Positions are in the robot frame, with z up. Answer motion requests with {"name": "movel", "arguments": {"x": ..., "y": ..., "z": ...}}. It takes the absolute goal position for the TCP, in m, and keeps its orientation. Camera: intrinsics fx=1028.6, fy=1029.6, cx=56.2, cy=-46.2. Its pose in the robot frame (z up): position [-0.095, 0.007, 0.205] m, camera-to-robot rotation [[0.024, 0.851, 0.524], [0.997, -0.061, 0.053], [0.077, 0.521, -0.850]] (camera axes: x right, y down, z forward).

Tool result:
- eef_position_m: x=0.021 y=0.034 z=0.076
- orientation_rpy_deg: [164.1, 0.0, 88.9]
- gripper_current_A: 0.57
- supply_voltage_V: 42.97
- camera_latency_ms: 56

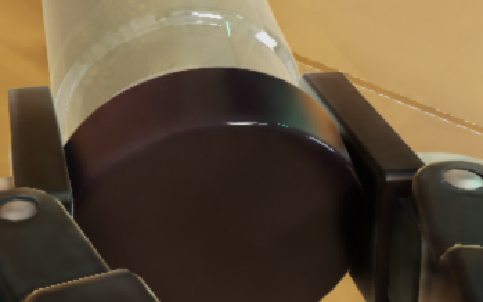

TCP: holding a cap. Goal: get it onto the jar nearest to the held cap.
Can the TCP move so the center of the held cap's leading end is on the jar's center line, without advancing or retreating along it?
{"name": "movel", "arguments": {"x": 0.024, "y": 0.035, "z": 0.076}}
